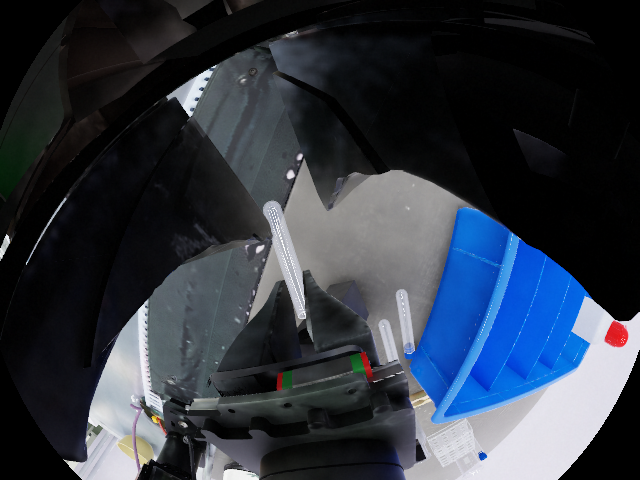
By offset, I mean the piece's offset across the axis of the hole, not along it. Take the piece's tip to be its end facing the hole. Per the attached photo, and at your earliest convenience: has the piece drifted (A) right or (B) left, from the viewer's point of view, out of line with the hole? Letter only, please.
A
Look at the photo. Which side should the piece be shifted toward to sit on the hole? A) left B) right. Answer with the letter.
A
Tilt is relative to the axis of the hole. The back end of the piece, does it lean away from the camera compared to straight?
Yes
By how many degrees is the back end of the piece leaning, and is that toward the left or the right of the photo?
8°, toward the right.
